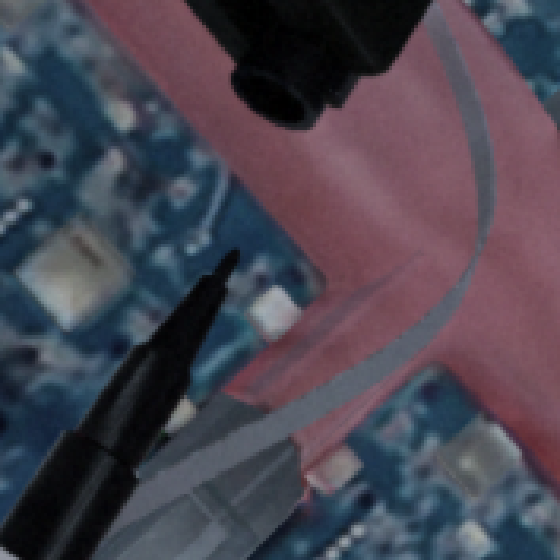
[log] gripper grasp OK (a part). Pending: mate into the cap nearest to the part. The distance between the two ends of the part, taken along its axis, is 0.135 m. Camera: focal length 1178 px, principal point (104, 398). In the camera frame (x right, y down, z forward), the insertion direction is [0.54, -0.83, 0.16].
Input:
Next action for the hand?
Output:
Move the part 0.0058 m to the left and 0.0021 m away from the viewer. Then slide it straight in.

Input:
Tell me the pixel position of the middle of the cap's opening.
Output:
(272, 98)

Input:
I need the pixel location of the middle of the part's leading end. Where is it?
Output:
(238, 249)

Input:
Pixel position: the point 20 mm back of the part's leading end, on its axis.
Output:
(136, 404)

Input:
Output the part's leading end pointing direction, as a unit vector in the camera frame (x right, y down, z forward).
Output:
[0.55, -0.82, 0.14]

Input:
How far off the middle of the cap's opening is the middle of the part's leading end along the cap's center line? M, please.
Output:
0.0175 m

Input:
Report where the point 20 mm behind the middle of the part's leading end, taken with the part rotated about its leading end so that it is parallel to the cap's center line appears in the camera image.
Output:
(138, 404)

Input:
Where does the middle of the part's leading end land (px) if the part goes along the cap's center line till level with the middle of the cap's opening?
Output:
(321, 120)
